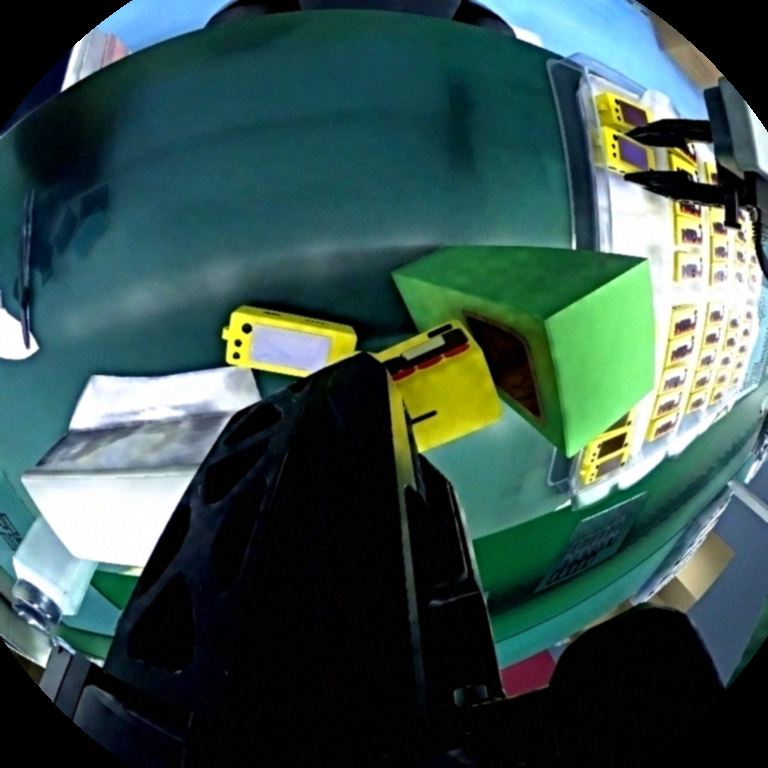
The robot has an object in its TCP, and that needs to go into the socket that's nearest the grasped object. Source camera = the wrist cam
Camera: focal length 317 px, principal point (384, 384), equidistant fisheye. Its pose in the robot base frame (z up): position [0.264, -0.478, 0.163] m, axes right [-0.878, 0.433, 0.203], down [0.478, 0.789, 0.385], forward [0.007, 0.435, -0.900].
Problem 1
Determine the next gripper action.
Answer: Tilt the object's rear end 6 degrees down in the image and 11 degrees closer to the camera, pivoting on its leading end. Turn it 2 degrees clockwise, as seen from its rear end. Shift the object 2.6 mm down in the image. Then slide it straight in.
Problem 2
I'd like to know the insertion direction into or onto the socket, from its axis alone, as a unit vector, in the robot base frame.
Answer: [-1.00, 0.00, 0.00]
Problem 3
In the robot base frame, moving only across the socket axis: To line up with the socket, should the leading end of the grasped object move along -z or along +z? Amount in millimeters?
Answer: 1.3 mm +z
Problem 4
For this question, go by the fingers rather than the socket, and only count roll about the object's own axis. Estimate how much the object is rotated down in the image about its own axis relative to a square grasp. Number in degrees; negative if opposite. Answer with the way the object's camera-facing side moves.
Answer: 1
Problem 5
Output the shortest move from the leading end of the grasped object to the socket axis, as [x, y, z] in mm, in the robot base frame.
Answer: [0.0, 2.3, 1.3]
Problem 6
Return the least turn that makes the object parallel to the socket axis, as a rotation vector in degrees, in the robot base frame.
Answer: [0, -12, -1]
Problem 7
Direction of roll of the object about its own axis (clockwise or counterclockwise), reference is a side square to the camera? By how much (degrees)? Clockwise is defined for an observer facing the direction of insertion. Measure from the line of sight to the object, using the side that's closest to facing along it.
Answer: 28 degrees clockwise
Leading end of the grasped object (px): (481, 363)
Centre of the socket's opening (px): (502, 362)
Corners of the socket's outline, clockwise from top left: (464, 312), (522, 339), (541, 421), (488, 378)
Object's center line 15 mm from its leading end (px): (428, 386)
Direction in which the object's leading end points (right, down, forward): [0.90, -0.39, -0.20]
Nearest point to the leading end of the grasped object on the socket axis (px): (486, 372)
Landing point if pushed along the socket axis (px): (497, 354)
